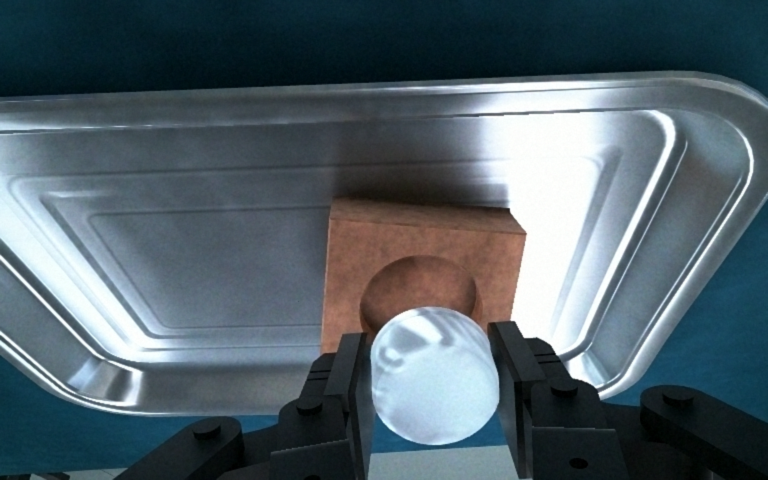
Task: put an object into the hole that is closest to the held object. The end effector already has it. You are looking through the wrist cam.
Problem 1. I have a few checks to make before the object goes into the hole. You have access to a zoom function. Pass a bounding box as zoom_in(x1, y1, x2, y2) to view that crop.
zoom_in(280, 230, 530, 480)
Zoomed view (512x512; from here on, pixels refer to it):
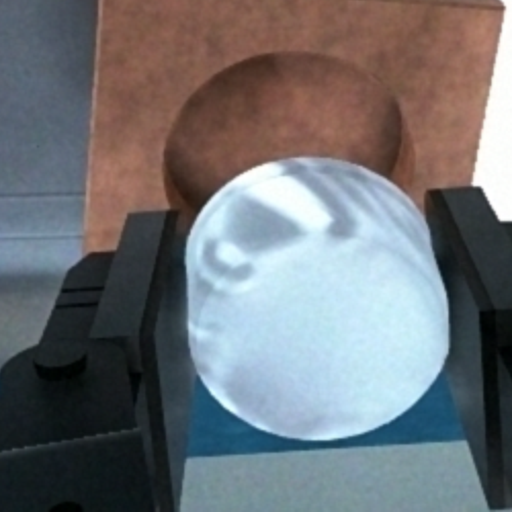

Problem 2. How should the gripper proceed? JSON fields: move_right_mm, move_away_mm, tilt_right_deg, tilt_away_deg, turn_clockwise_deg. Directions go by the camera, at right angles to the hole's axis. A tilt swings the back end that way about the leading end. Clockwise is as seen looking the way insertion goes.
{"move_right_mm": 0.1, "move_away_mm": -3.5, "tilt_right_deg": 4, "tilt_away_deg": -2, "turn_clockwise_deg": 0}
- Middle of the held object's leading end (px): (308, 262)
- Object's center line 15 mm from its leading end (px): (315, 334)
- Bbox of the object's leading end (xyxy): [185, 153, 433, 362]
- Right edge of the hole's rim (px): (414, 142)
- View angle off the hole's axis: 28 deg
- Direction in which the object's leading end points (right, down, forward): [0.02, -0.38, 0.92]
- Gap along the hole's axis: 1.99 cm
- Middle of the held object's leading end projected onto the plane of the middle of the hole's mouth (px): (293, 189)
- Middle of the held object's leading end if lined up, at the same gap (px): (304, 239)
